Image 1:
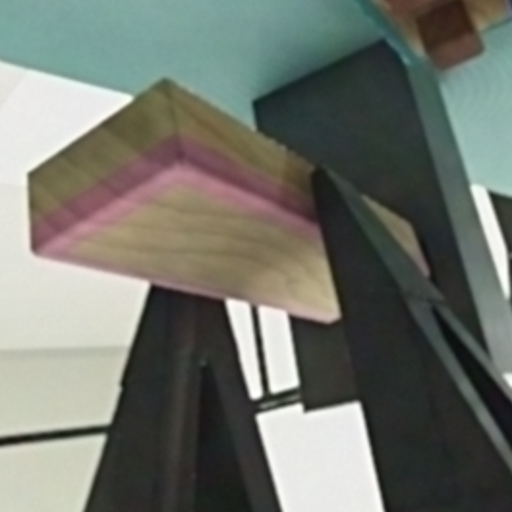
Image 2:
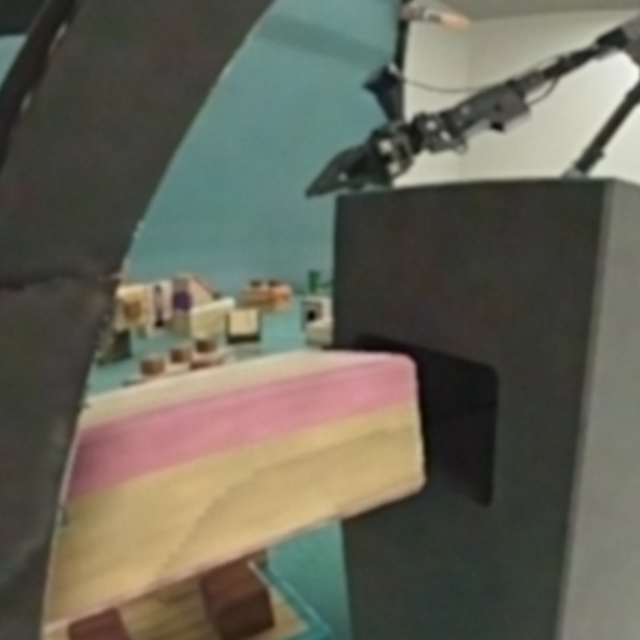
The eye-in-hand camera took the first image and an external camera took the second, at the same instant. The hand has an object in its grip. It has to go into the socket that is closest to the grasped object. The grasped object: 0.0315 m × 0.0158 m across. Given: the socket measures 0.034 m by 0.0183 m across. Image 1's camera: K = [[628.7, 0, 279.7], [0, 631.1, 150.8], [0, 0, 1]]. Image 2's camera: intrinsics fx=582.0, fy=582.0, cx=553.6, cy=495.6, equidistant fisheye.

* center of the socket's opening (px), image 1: (373, 276)
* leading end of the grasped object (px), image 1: (368, 273)
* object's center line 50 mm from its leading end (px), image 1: (264, 232)
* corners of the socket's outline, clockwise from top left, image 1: (314, 261), (421, 226), (439, 292), (326, 323)
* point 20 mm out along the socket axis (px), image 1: (341, 265)
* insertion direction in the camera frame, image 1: [0.52, 0.29, 0.80]
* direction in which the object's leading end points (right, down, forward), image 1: [0.53, 0.31, 0.79]
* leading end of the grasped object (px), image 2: (354, 409)
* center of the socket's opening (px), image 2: (413, 409)
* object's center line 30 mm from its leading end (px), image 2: (138, 469)
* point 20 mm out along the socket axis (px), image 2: (282, 438)
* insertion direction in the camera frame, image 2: [0.66, -0.26, 0.71]
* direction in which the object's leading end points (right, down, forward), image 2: [0.65, -0.29, 0.70]
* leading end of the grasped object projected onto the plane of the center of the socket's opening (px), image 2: (405, 399)
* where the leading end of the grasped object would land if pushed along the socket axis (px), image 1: (380, 277)
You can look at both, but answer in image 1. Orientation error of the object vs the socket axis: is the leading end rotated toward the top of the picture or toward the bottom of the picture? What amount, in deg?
down, 1 deg
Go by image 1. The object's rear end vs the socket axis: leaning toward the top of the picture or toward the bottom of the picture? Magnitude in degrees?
up, 1 deg
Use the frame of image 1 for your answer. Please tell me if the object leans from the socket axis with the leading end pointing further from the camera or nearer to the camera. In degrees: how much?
nearer, 1 deg
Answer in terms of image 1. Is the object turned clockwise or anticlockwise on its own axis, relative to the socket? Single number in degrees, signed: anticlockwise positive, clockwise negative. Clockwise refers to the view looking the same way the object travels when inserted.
7
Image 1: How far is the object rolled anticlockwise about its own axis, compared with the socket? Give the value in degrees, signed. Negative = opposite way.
7
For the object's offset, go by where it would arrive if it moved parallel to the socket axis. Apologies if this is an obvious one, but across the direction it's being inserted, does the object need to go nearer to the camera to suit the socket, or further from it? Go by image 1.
further
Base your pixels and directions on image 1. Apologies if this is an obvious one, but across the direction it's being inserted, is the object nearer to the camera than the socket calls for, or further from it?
nearer
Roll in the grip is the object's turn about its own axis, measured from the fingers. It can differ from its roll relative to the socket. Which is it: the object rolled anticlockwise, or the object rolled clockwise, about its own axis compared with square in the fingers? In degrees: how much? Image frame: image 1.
anticlockwise, 7 deg
